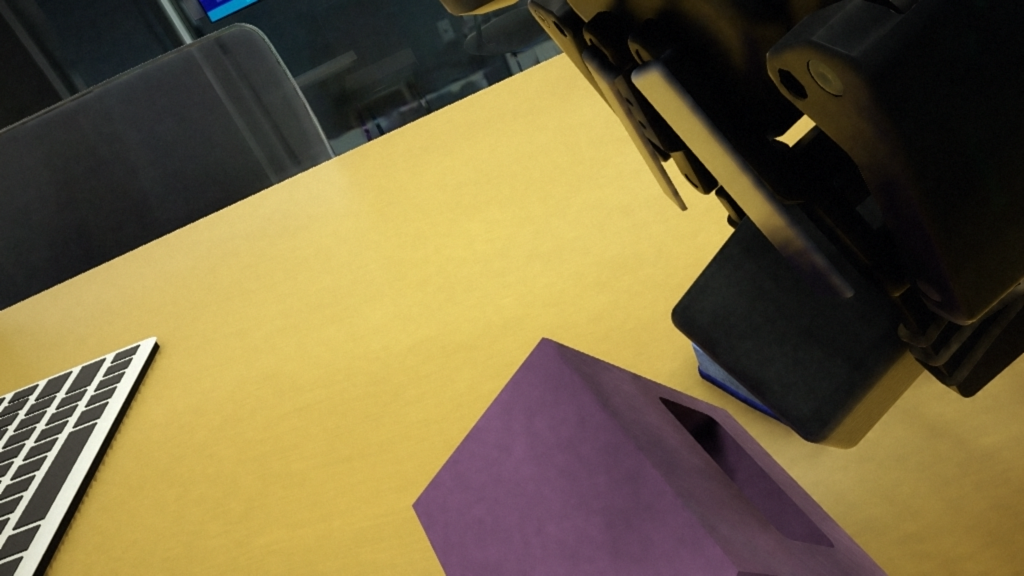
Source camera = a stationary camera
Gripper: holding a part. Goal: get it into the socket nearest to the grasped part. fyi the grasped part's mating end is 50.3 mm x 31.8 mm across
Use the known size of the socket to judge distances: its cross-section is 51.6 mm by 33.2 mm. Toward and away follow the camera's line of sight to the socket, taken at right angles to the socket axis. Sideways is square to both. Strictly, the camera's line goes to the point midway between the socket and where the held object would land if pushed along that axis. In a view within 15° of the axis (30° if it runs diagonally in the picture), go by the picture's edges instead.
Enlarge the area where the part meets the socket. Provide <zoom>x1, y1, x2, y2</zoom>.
<zoom>470, 146, 900, 576</zoom>
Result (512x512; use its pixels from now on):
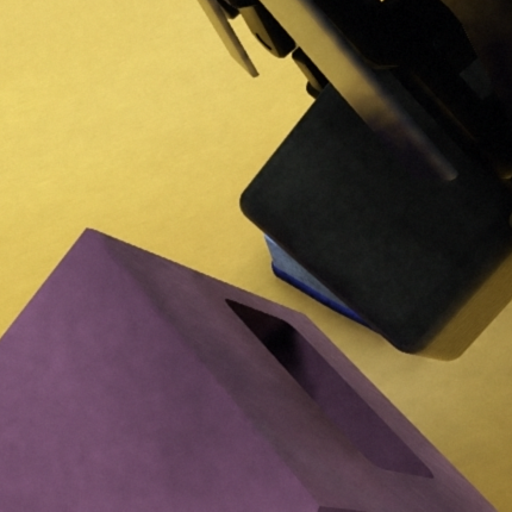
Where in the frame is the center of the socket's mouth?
(325, 384)
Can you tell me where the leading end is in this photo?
(336, 285)
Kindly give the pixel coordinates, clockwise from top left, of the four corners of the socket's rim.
(218, 294), (289, 322), (440, 480), (374, 467)
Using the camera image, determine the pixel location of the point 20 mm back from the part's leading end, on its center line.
(397, 213)
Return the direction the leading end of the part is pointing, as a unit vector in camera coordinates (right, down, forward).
[-0.57, 0.79, 0.23]
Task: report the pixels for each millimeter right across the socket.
4.8
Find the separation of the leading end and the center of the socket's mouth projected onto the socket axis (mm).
20.0
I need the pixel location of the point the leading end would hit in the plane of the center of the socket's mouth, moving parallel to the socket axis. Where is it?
(276, 353)
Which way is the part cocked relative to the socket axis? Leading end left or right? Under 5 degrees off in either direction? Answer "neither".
neither
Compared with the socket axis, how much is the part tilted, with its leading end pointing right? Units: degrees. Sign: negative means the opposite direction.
1
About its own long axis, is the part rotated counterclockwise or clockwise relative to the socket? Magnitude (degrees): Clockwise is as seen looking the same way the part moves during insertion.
8 degrees counterclockwise
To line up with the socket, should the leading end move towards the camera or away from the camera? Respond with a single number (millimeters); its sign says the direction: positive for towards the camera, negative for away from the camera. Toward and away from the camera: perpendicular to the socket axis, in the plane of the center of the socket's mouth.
-9.2
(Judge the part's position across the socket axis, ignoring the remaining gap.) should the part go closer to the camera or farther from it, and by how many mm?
farther from the camera, 9.2 mm
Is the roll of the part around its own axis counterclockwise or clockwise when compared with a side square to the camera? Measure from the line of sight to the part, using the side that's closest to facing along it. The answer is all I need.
Clockwise
